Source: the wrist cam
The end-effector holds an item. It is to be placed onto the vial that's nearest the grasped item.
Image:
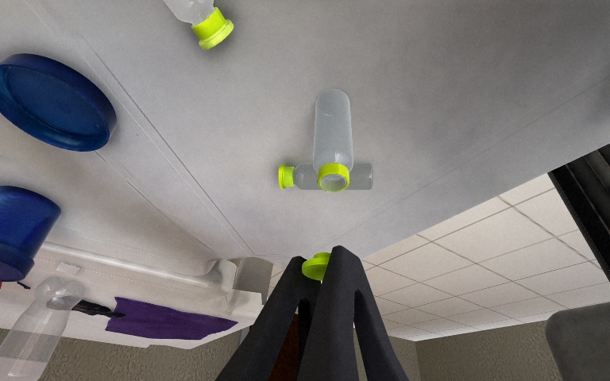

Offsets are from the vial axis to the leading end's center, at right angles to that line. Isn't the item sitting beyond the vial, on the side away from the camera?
Yes
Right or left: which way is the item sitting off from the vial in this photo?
left
